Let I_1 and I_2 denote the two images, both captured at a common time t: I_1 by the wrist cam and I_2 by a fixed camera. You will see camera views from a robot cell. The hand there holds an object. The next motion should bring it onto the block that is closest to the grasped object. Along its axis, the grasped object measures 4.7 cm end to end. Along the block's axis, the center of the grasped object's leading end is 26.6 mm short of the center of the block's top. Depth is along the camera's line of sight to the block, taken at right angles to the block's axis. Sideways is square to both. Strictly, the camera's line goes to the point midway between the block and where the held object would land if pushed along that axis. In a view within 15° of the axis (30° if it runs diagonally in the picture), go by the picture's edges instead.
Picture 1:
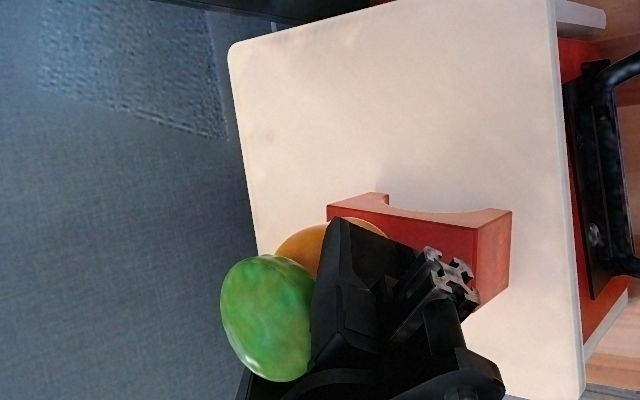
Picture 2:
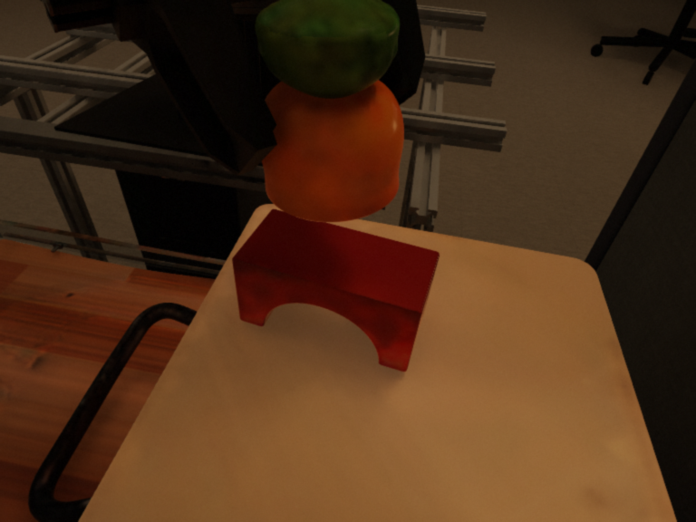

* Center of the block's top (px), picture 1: [393, 255]
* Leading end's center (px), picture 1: [354, 274]
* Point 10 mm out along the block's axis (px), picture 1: [377, 263]
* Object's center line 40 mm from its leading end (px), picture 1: [270, 317]
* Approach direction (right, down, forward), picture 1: [0.63, -0.18, 0.75]
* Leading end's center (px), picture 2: [332, 183]
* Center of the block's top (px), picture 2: [338, 254]
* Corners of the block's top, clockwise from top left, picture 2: [271, 206], [441, 251], [422, 314], [229, 257]
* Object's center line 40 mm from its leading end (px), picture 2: [327, 28]
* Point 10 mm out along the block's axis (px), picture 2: [340, 229]
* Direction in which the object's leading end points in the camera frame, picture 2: [0.00, 0.74, 0.68]
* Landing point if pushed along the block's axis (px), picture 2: [329, 254]
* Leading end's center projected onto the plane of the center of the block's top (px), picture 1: [399, 253]
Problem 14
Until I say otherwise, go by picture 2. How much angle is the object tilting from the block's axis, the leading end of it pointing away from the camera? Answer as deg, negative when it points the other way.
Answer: 0
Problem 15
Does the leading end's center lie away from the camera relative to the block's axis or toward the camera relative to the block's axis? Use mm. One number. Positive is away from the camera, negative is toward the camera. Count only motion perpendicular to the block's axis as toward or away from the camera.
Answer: -0.4
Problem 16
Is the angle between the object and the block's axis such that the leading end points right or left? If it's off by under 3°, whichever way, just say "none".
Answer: Right
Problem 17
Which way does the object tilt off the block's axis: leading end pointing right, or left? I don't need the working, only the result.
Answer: Right
